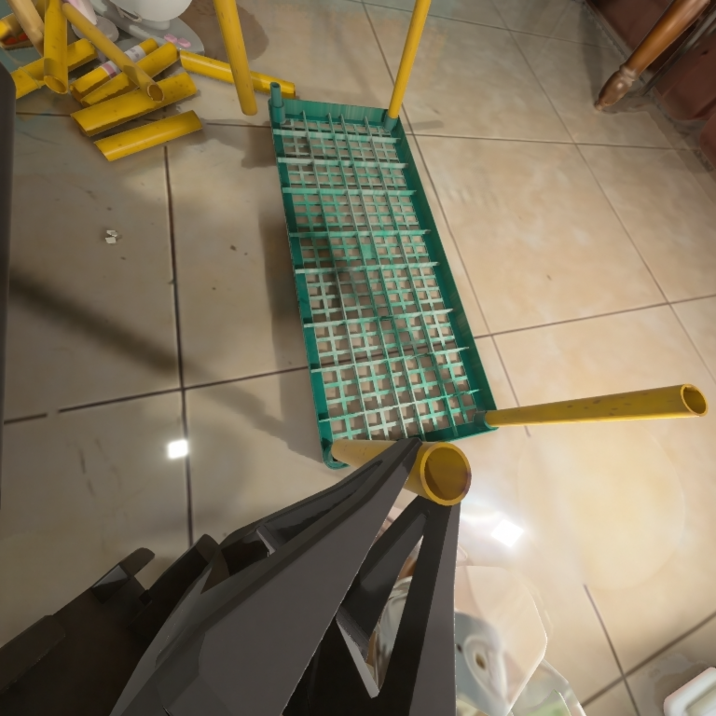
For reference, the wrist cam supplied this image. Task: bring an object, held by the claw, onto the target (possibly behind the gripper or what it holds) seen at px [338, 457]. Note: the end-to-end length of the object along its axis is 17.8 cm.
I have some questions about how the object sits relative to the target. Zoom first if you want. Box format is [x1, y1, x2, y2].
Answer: [290, 390, 390, 490]
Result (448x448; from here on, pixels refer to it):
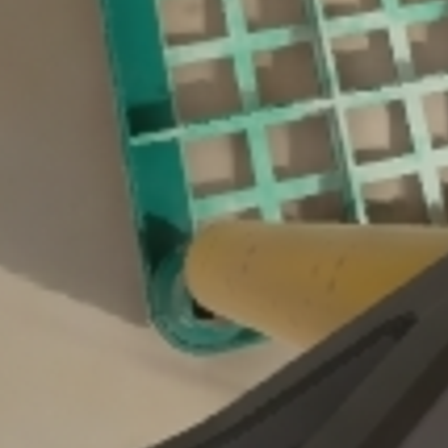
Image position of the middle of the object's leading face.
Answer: (228, 266)
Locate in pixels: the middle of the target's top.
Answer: (217, 300)
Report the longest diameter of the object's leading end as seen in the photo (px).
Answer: 95
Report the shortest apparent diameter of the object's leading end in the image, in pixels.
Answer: 87
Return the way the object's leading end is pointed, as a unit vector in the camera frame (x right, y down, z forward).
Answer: [-0.26, 0.29, 0.92]
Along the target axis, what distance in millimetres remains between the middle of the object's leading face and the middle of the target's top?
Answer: Hard to tell when looking along the axis: about 0 to 17 mm. A look from the side would settle it.
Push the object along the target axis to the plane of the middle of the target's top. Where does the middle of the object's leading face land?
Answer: (227, 265)
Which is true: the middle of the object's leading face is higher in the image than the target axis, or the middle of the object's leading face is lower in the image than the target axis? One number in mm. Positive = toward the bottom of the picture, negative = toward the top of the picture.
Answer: -7.3
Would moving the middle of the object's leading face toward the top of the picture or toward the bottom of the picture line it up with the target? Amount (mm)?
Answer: 7.3 mm down
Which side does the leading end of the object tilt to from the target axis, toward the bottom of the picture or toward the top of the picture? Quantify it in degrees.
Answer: 0°
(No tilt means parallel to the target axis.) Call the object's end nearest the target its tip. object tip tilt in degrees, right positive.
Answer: -4
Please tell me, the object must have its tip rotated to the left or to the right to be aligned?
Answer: To the right.
